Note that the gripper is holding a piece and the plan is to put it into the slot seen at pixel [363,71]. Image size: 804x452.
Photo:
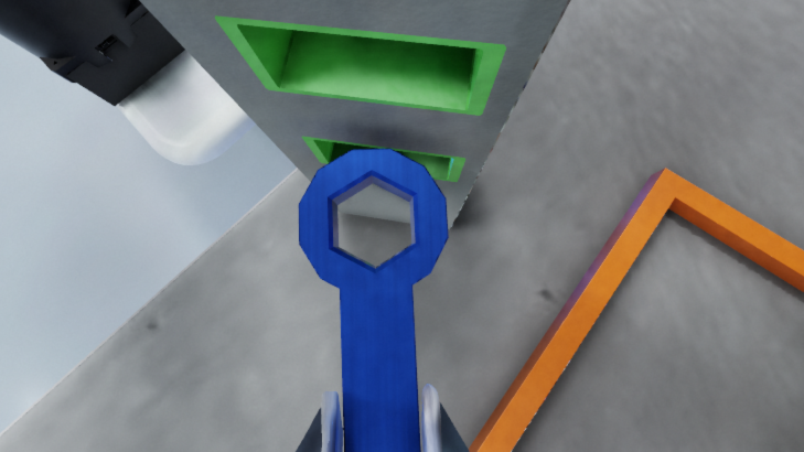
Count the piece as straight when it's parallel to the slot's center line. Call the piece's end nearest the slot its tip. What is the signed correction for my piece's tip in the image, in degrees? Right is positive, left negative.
13°
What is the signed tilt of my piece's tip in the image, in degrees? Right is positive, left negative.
-13°
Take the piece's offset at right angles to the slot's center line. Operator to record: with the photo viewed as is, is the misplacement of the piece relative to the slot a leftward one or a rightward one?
Rightward
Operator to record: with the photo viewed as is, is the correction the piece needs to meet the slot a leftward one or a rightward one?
Leftward
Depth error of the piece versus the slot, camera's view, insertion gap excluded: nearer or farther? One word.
farther
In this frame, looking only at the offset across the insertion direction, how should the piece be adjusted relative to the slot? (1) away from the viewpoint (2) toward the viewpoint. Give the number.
2
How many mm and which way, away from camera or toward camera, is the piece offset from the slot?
21.0 mm away from the camera.
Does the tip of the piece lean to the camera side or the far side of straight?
It leans to the camera side, by 4°.
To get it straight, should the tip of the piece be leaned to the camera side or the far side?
Lean it 4° to the far side.
